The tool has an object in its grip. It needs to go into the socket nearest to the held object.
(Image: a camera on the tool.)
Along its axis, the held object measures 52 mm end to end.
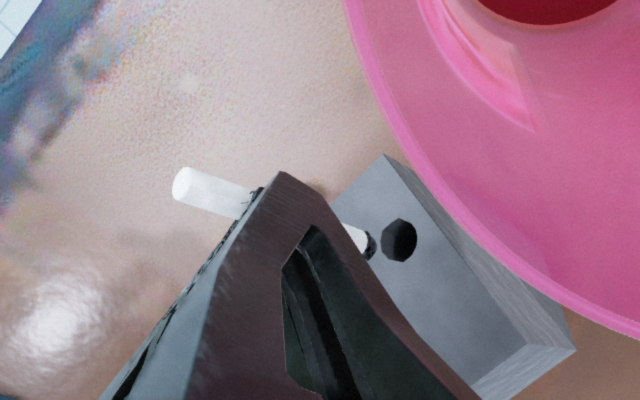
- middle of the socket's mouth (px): (399, 240)
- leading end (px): (373, 249)
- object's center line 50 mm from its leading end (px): (189, 186)
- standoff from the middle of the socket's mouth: 16.0 mm
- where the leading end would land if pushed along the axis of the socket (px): (404, 259)
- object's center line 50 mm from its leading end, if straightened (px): (227, 201)
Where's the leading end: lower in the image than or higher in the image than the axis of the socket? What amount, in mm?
lower, 4.3 mm
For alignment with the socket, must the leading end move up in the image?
yes
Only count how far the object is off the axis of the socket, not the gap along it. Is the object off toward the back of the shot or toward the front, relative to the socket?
Toward the front
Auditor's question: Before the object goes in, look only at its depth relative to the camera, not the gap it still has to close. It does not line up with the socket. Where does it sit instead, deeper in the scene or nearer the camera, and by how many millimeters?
Nearer the camera, 3.2 mm
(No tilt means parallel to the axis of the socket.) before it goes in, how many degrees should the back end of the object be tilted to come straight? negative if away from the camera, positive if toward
+14.2°
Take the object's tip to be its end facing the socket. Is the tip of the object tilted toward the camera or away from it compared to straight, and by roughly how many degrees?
Toward the camera, 14.2°
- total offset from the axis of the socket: 5.3 mm
